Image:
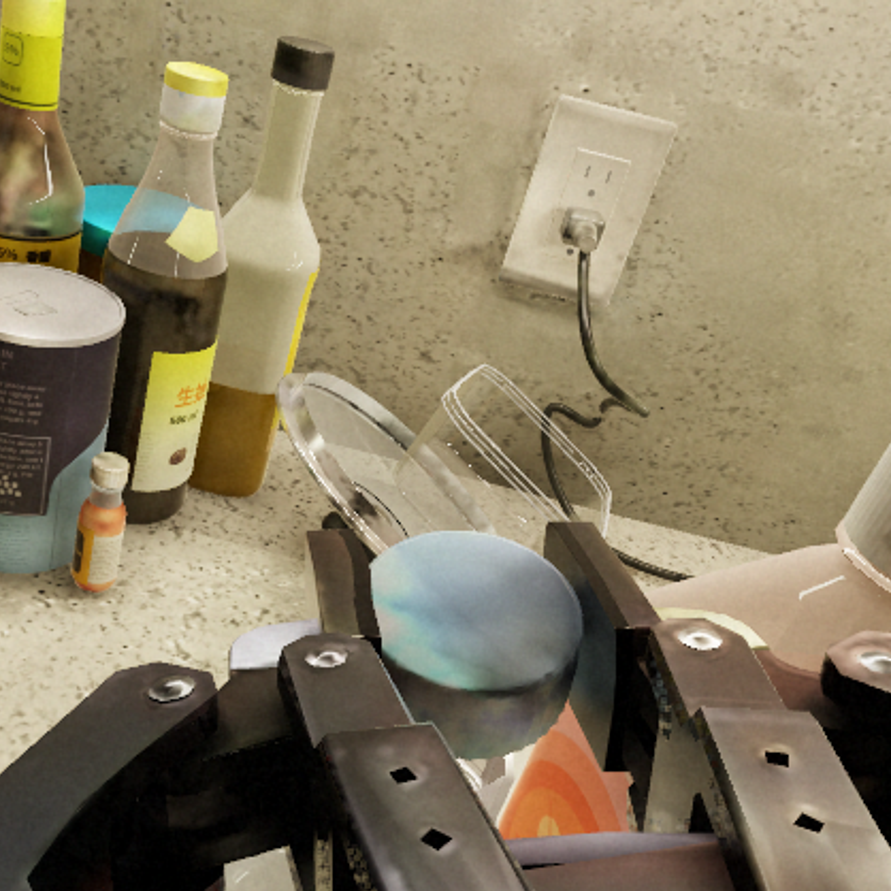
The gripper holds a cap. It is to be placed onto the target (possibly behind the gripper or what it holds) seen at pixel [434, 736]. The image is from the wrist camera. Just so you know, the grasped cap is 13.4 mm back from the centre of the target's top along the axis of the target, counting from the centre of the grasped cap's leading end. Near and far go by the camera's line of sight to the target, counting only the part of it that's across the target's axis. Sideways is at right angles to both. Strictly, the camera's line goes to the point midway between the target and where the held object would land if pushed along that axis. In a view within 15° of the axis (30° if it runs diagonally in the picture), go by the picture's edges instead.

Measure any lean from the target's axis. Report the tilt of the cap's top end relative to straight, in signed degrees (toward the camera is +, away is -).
+13°
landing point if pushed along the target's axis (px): (432, 734)
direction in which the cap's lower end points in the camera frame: [-0.01, 0.74, 0.67]
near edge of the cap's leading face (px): (428, 755)

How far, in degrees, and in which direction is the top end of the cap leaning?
8° to the left
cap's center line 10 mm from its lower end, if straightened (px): (478, 618)
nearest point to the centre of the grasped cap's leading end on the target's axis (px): (459, 672)
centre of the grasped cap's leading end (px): (457, 670)
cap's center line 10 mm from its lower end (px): (465, 625)
